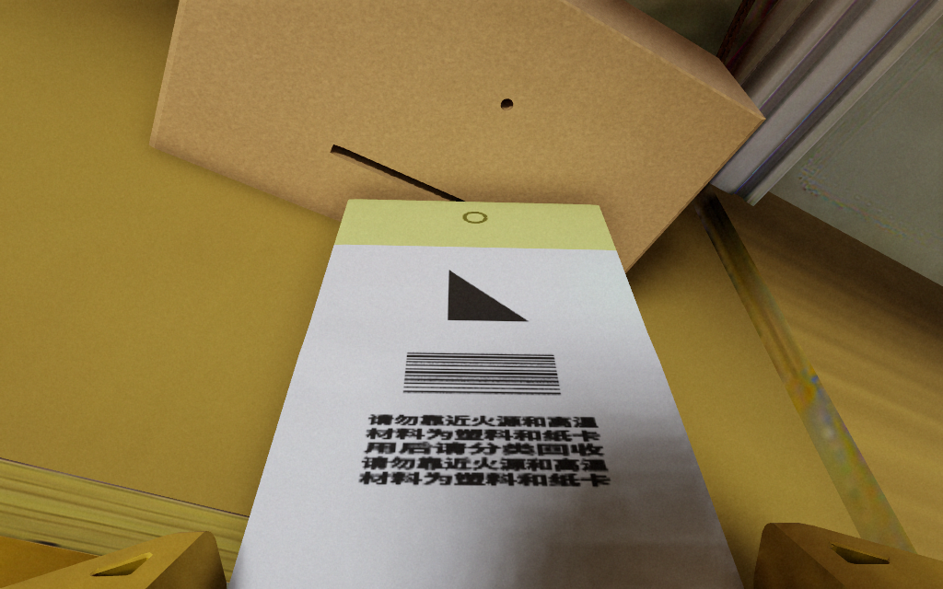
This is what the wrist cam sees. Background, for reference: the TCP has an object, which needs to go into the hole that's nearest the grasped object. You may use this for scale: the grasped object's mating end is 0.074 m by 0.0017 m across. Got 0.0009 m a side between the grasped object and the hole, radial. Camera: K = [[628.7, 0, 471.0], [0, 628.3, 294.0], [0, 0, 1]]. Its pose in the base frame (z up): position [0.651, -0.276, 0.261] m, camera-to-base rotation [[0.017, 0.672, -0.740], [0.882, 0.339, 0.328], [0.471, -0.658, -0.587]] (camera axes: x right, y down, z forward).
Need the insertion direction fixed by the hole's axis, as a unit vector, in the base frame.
[-1.00, 0.00, 0.00]
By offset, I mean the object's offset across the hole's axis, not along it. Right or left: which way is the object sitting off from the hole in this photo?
right
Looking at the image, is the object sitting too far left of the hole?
No
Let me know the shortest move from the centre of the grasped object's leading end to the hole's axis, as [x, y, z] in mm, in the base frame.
[0.0, -5.2, -6.2]
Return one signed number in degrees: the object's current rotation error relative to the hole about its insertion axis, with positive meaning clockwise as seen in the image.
-26
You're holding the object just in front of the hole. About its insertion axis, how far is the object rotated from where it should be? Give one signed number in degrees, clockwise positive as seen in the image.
-26°
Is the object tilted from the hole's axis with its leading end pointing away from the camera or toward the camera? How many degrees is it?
away, 5 degrees
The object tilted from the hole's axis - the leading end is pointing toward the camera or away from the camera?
away
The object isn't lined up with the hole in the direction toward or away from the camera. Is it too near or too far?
Too near
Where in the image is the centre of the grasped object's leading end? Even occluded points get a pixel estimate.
(474, 202)
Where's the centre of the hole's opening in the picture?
(449, 199)
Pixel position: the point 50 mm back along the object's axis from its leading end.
(478, 306)
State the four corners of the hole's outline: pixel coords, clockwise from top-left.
(333, 143), (556, 240), (550, 248), (329, 153)
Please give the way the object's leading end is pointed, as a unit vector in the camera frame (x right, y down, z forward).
[-0.01, -0.60, 0.80]
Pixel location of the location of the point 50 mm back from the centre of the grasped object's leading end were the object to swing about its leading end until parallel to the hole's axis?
(478, 321)
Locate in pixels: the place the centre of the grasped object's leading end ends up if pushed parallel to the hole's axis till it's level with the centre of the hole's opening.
(473, 191)
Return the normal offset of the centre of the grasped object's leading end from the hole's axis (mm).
8.0 mm
